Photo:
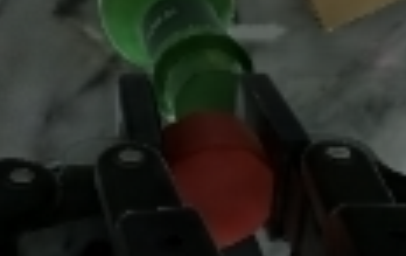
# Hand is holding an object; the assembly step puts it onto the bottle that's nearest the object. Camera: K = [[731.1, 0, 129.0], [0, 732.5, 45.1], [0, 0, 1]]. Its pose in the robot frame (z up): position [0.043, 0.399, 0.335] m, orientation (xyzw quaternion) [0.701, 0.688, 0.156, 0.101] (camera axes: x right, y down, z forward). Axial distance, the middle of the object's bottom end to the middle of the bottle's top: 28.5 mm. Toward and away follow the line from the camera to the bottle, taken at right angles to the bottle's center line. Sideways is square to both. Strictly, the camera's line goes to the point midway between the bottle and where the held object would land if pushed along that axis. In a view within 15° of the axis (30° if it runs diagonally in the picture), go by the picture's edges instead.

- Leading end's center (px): (204, 160)
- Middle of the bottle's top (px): (214, 107)
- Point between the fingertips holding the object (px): (189, 109)
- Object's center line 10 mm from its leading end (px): (213, 186)
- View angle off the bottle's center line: 28°
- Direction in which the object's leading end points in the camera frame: [-0.09, -0.36, 0.93]
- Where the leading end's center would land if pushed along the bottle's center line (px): (184, 101)
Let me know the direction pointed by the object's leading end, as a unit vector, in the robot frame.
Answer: [-0.01, -0.01, -1.00]
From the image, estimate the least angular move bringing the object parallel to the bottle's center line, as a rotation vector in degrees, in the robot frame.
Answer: [0, 0, 0]
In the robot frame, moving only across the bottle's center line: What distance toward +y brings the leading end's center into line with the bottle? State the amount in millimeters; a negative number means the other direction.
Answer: 7.6
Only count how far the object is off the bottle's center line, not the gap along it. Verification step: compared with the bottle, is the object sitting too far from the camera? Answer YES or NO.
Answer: NO
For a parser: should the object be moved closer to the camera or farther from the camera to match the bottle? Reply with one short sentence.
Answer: It should be moved farther from the camera.
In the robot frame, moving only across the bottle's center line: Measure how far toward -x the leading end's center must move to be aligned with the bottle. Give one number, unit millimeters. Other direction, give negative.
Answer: -2.0
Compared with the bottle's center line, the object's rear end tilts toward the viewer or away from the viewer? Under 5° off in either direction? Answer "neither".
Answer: neither
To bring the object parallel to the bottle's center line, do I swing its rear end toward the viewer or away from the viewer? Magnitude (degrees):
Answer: Toward, 1°
